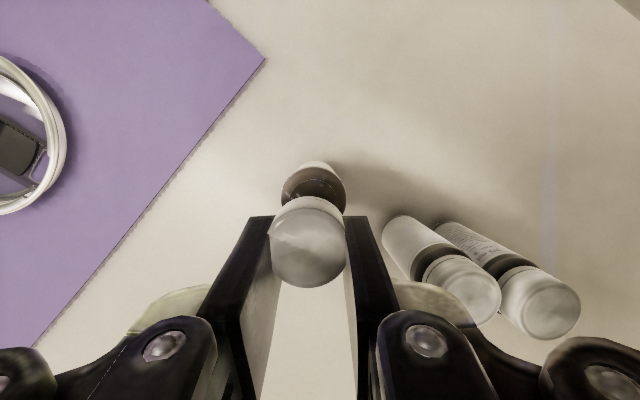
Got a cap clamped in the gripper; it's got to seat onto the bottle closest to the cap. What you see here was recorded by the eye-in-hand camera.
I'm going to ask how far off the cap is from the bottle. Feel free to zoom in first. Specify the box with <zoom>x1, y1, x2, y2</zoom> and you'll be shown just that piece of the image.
<zoom>220, 140, 380, 300</zoom>
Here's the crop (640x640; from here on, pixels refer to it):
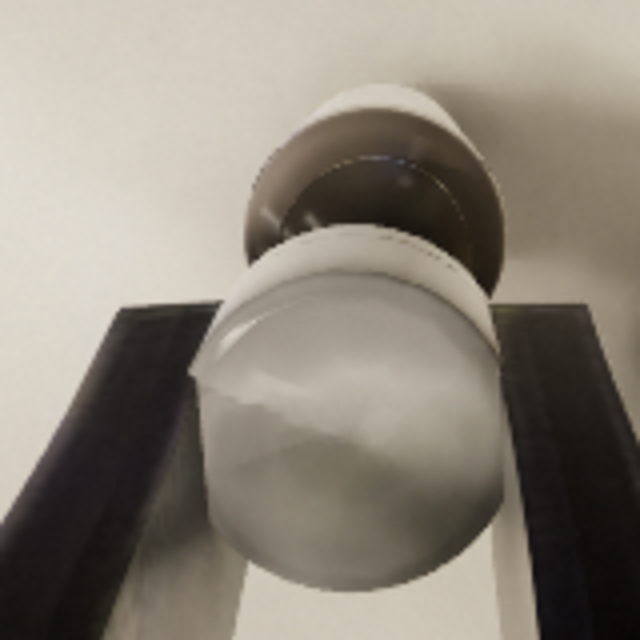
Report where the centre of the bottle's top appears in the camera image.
(373, 260)
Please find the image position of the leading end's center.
(357, 368)
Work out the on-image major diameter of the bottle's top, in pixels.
196 px
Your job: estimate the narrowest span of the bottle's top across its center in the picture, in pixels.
191 px
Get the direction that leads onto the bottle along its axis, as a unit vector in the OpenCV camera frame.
[-0.01, -0.17, 0.99]
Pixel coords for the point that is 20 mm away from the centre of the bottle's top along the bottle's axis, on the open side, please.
(368, 318)
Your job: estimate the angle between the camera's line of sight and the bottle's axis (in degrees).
10.9°
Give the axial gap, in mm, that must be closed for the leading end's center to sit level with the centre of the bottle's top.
Unclear from nearly end-on: roughly 6 to 17 mm. A look from the side would settle it.
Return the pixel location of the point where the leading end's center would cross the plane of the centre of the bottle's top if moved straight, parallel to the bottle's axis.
(362, 326)
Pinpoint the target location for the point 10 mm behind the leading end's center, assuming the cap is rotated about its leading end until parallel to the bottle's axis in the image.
(352, 413)
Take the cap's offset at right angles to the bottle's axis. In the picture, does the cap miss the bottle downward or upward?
It misses downward in the picture.
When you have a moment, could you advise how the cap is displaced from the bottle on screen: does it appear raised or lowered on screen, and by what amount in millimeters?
Lowered, 6 mm
